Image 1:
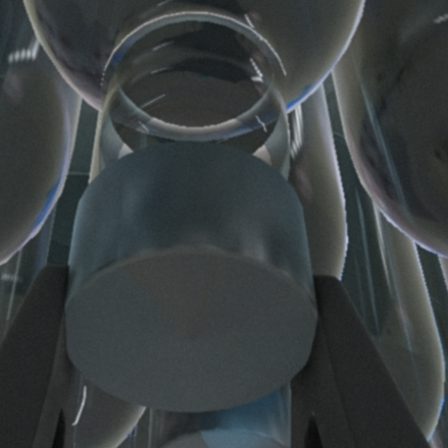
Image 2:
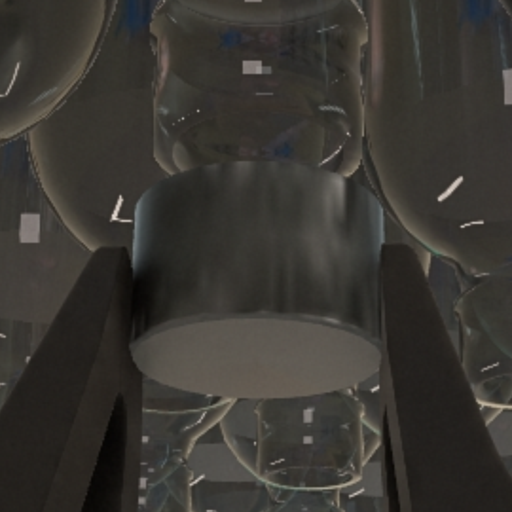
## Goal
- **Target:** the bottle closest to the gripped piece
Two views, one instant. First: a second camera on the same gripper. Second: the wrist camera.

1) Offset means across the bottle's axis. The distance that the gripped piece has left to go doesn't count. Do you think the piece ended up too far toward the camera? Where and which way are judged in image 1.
No
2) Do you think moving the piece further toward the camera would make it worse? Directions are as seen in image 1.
No
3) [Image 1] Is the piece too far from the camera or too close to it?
Too far from the camera, by 2 mm.
